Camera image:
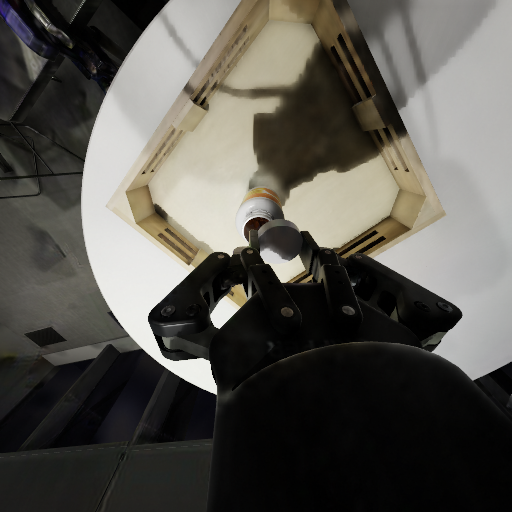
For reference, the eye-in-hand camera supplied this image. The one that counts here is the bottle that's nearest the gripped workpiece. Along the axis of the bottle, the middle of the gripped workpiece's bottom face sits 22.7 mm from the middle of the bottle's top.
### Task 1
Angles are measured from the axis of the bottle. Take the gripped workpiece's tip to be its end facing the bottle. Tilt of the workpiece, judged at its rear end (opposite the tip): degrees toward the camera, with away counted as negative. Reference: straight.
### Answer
-9°

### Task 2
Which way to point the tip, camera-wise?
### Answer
Away from the camera.

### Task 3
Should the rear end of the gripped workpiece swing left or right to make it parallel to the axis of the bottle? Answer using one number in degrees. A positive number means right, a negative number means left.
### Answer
-5
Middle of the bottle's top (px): x=258, y=232
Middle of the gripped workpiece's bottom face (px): x=277, y=239
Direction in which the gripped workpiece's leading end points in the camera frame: [-0.04, -0.62, 0.78]
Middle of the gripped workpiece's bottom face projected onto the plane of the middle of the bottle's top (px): x=276, y=229
